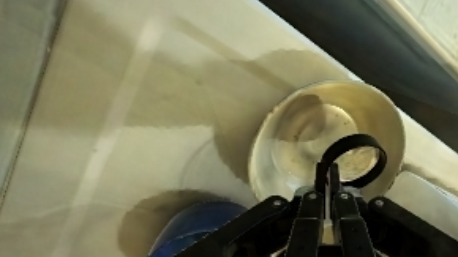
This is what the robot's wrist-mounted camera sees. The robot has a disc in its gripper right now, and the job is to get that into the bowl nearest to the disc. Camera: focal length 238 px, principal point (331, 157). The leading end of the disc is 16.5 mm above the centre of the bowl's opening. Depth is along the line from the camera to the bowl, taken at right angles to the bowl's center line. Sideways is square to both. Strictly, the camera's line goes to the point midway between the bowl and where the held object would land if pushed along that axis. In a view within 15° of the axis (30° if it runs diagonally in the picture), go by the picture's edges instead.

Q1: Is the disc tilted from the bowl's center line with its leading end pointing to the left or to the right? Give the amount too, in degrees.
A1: 10 degrees right
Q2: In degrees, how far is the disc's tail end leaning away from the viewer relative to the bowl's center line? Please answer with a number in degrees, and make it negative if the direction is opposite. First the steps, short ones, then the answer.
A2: Leading end at (350, 158)
10 mm back along its center line: (355, 167)
If it were straight, that would be at (355, 164)
The difference has a component of 2.6 px away from the viewer
At about 1.06 px/mm, that's 2.6 / 1.06 = 2.5 mm
Its tail end leans asin(2.5 / 10) = 14° that way, so its leading end points toward the viewer
=> +14
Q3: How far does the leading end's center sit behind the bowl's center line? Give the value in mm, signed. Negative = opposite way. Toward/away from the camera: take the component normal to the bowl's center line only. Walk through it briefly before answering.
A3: Leading end at (350, 158), bowl at (334, 164)
Gap along the axis ≈ 16.5 mm
Pushed straight in, it lands at (342, 149)
Its miss has a component of 6.7 px toward the viewer
Scale that way ≈ 0.98 px/mm
Offset = 6.7 / 0.98 = 6.8 mm
=> -6.8
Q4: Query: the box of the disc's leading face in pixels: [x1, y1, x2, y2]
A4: [319, 133, 379, 179]
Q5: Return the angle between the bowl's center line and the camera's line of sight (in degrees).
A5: 35
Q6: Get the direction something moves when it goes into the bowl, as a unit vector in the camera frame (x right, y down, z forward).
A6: [-0.32, -0.43, 0.84]
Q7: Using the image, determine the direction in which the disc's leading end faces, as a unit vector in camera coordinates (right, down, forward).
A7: [-0.30, -0.68, 0.67]
